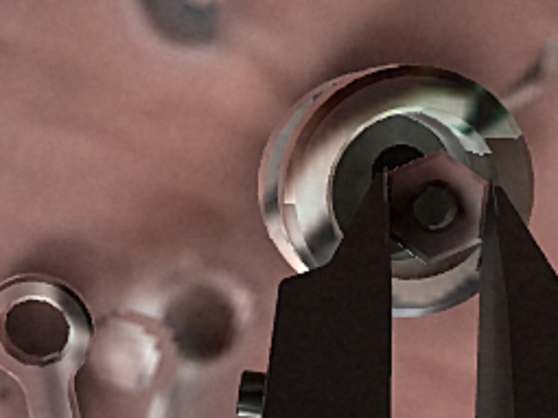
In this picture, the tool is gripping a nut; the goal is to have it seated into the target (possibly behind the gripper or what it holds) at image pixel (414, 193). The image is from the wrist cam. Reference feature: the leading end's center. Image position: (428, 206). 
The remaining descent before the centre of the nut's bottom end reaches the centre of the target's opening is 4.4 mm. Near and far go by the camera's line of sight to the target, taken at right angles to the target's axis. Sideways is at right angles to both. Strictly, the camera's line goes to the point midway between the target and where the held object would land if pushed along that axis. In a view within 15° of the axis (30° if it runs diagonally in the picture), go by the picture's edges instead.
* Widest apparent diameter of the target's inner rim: 173 px
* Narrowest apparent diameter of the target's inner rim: 164 px
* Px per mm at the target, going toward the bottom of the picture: 6.8
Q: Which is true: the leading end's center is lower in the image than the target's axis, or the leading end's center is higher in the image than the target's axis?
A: Lower
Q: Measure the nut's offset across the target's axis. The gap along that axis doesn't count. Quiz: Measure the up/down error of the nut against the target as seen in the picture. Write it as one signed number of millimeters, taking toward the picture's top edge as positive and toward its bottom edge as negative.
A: -0.7 mm
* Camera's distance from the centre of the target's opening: 17.2 cm
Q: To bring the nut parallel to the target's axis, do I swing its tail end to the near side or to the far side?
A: Far side
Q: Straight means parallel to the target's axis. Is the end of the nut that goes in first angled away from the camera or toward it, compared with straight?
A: away
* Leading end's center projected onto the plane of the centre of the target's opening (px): (421, 202)
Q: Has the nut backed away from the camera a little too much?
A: Yes
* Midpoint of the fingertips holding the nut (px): (432, 178)
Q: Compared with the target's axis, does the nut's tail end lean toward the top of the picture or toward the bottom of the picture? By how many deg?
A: Up, 2°
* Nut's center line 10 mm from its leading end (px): (435, 207)
